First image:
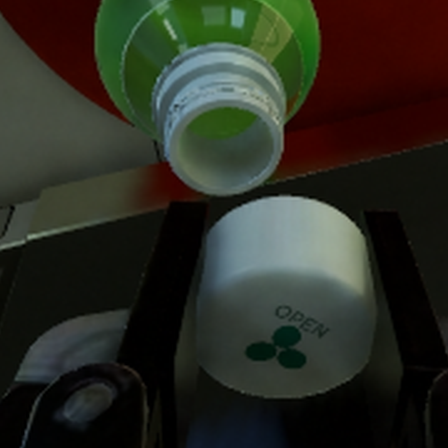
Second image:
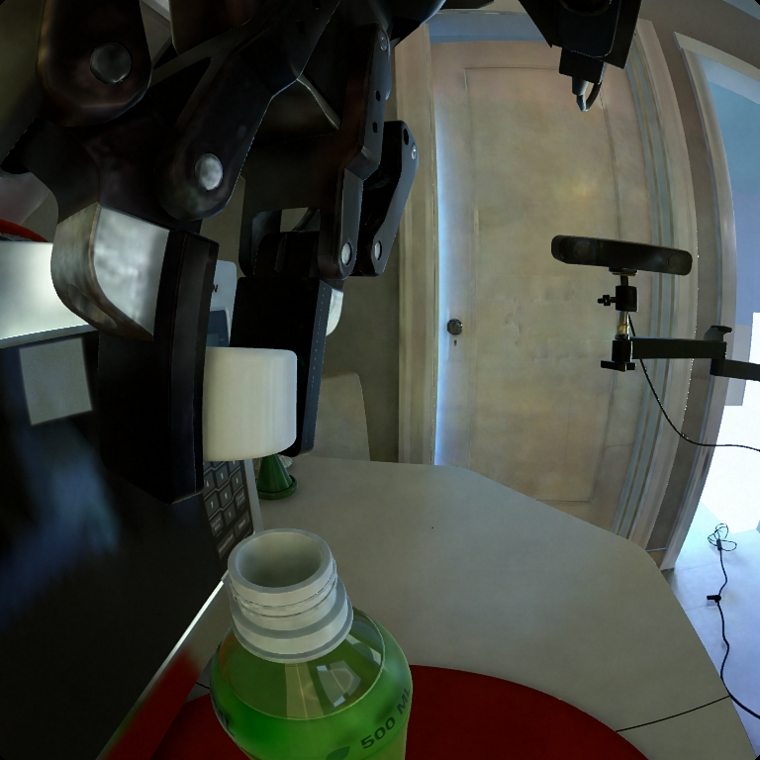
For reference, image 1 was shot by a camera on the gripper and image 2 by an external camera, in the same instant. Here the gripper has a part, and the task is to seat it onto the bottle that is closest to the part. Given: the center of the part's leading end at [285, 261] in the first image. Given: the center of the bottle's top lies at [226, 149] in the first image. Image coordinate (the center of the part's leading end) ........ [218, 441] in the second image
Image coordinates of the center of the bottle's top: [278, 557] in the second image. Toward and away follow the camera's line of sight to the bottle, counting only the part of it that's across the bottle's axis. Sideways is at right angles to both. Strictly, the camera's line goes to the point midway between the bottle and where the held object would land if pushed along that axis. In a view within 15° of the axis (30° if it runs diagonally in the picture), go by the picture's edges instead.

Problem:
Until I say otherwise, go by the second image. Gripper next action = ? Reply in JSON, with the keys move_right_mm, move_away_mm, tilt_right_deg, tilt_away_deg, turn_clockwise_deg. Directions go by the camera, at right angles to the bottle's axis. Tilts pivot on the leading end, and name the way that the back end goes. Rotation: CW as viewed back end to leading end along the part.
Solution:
{"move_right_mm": 8.2, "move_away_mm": 2.9, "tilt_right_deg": -7, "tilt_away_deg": -7, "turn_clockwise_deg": 0}
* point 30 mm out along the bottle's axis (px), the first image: [240, 240]
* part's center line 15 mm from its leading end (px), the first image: [284, 327]
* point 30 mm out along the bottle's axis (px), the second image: [259, 439]
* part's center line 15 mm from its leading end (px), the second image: [218, 361]
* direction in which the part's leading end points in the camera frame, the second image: [-0.04, 1.00, 0.05]
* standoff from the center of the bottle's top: 31.8 mm
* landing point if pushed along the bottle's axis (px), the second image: [245, 570]
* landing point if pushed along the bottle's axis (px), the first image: [261, 163]
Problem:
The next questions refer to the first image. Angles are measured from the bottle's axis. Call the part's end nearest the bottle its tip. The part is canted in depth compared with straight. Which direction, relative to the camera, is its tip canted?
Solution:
Away from the camera
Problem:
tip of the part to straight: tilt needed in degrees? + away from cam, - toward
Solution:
-2°
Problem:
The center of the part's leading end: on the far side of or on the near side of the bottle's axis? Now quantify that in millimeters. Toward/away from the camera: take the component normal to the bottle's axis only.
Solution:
far side, 5.3 mm
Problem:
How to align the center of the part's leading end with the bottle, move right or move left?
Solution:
left
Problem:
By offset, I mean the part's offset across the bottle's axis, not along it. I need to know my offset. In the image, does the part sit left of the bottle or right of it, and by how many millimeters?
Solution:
Right of it, 6.9 mm
